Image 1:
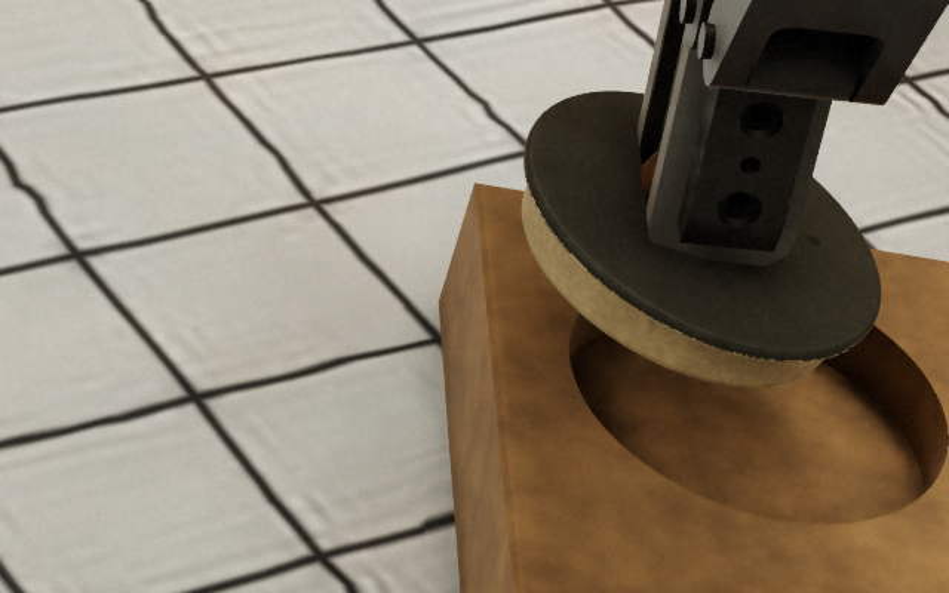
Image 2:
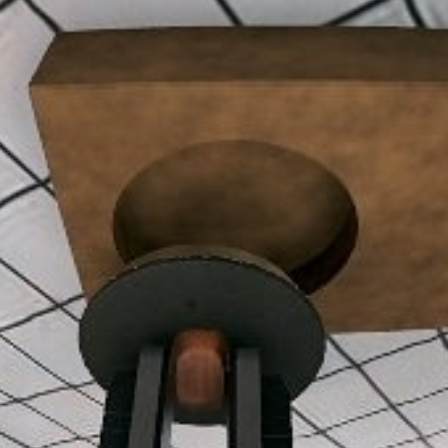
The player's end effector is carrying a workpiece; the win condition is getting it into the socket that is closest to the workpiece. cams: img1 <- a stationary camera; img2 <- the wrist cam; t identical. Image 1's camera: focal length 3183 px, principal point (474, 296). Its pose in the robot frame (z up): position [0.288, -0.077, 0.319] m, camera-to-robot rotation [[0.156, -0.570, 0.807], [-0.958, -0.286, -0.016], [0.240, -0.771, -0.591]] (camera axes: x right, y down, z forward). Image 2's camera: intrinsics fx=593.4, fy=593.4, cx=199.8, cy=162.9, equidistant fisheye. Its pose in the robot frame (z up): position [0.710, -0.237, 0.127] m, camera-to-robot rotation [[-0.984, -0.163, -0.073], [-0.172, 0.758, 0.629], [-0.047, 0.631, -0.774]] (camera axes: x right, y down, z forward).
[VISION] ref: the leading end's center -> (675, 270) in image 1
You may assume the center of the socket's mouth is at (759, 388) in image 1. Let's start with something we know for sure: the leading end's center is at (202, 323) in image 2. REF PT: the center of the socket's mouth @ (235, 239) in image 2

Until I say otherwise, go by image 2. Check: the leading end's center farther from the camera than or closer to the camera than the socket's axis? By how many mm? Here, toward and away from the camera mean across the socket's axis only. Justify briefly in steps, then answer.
Image 2: leading end at (202, 323), socket at (235, 239)
Image 1: leading end at (675, 270), socket at (759, 388)
Let g be the gap along the axis, d the offset away from image 2's camera, and s the offset to the right in image 2
s ≈ -7.3 mm
In image 2 it looks 21.7 mm out along the axis: 0.72 g + 0.69 d + 0.02 s = 21.7
In image 1 it looks -18.6 mm across the axis (right is positive): -0.95 d + 0.31 s = -18.6
Solving: g = 13.9 mm, d = 17.2 mm
So: Farther, 17.2 mm

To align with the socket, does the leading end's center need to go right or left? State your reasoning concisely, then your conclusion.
Leading end at (202, 323), socket at (235, 239)
Gap along the axis ≈ 13.8 mm
Pushed straight in, it lands at (205, 281)
Its miss has a component of 28.4 px left
Scale that way ≈ 3.87 px/mm
Offset = 28.4 / 3.87 = 7.3 mm
So: Right

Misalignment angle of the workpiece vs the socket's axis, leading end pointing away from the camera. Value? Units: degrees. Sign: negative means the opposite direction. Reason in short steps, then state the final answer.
Leading end at (202, 323)
20 mm back along its center line: (199, 384)
If it were straight, that would be at (199, 392)
The difference has a component of 6.8 px closer to the camera
At about 2.06 px/mm, that's 6.8 / 2.06 = 3.3 mm
Its rear end leans asin(3.3 / 20) = 9° that way, so its leading end points farther from the camera
So: 9
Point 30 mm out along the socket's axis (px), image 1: (818, 237)
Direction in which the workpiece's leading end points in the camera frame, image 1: [-0.40, 0.73, 0.56]
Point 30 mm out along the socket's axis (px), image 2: (234, 339)
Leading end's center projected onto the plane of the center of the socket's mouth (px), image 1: (651, 339)
